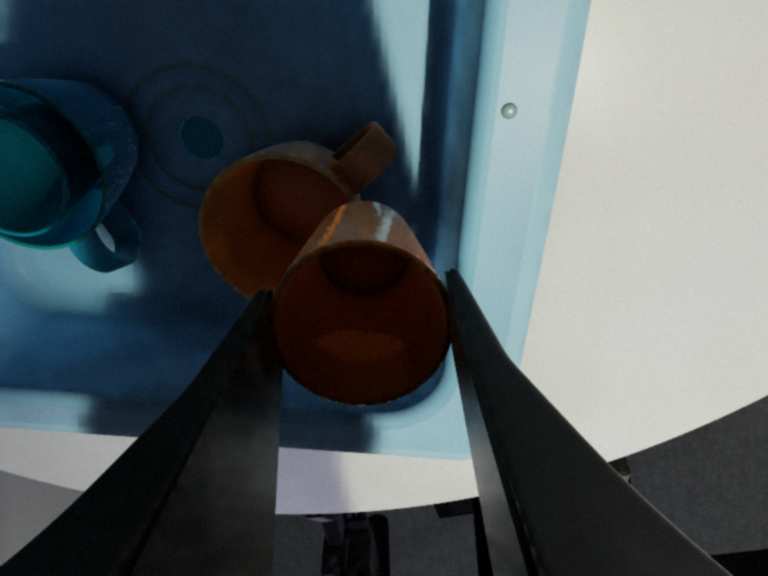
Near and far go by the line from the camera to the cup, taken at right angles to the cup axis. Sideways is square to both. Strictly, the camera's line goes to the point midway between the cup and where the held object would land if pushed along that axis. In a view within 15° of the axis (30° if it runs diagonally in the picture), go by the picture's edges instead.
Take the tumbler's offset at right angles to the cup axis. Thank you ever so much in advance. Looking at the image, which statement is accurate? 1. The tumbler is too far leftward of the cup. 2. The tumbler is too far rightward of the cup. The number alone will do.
2
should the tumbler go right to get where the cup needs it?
no
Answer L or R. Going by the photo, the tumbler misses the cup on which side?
R
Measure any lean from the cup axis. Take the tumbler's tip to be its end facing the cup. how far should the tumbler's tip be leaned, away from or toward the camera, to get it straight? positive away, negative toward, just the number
-8°
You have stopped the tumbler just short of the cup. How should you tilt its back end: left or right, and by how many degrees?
Left, 2°
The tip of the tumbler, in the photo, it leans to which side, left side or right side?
left
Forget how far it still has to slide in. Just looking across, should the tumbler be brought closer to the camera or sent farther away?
farther away
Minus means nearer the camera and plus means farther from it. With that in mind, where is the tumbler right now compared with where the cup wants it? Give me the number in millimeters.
-18.3 mm
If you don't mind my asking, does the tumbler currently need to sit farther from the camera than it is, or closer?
farther
